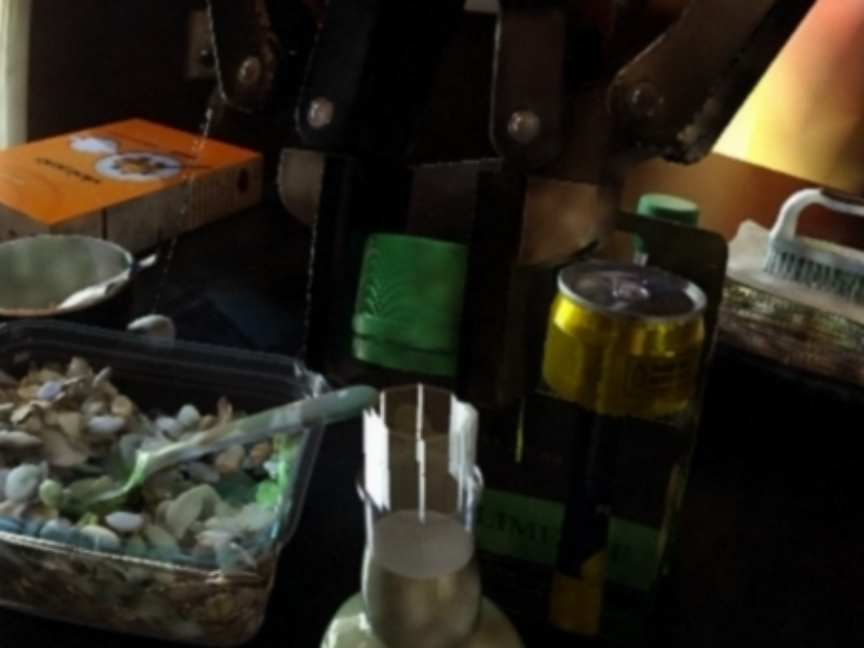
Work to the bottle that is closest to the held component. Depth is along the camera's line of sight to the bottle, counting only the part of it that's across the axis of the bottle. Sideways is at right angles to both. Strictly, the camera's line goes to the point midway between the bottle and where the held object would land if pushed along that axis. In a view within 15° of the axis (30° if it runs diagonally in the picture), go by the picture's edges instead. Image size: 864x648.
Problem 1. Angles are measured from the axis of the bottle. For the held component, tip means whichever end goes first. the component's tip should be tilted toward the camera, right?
no

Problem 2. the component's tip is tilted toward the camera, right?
yes

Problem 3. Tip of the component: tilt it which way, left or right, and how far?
4° to the right

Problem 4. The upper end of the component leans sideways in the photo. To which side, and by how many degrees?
Right, 4°

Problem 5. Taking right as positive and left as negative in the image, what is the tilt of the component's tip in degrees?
-4°
